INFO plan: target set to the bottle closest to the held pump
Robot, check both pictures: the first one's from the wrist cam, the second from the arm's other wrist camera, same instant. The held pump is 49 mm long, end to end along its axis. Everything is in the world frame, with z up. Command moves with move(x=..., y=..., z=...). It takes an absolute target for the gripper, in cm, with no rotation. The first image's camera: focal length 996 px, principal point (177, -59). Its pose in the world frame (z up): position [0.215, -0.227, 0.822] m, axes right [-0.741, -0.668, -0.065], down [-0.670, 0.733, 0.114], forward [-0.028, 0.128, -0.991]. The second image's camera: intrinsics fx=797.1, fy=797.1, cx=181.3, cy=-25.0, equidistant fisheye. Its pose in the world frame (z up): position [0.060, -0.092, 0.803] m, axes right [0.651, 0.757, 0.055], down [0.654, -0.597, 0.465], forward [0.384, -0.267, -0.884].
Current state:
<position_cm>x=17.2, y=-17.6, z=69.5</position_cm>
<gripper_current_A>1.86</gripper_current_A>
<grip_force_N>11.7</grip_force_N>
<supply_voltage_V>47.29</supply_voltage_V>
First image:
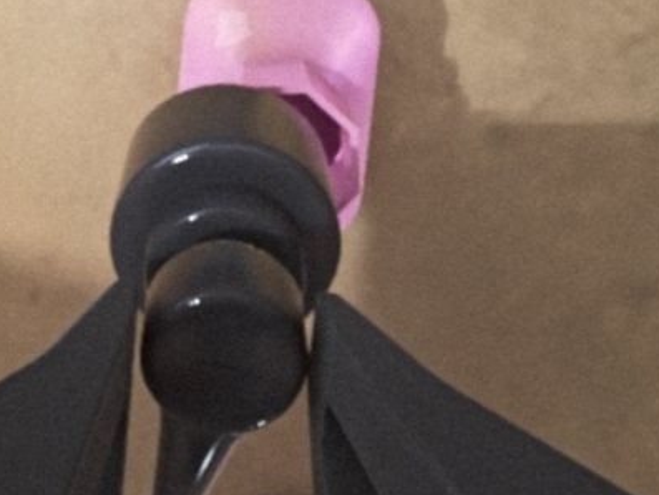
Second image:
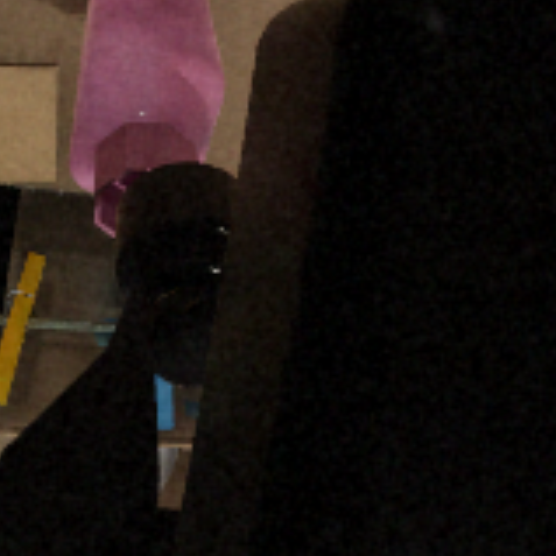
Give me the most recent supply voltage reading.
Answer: 47.29 V
